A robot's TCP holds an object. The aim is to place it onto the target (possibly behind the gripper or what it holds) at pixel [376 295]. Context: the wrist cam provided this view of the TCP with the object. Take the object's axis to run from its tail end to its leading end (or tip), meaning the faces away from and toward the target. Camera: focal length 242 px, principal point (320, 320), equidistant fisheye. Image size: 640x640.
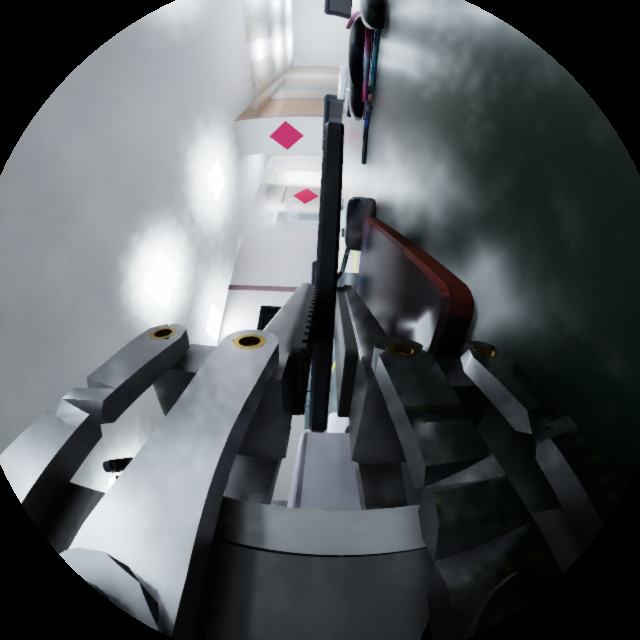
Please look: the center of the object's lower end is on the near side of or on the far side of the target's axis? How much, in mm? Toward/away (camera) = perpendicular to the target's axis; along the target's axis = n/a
Hard to tell from this view: probably between 9.0 mm to the near side and 3.0 mm to the far side. A closer look or another angle would help.
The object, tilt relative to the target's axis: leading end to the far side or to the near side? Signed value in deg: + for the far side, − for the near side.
-1
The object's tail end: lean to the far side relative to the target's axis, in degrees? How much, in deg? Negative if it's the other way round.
+1
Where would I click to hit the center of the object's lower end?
(332, 293)
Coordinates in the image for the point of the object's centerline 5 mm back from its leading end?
(324, 293)
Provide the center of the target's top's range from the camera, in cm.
15.8 cm
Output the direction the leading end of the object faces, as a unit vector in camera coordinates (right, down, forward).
[1.00, 0.06, -0.01]
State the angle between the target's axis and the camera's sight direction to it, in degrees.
77°
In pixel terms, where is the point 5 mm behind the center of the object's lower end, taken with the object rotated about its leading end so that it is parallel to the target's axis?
(324, 293)
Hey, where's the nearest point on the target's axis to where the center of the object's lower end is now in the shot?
(332, 292)
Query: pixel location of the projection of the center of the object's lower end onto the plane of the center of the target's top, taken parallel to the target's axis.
(377, 296)
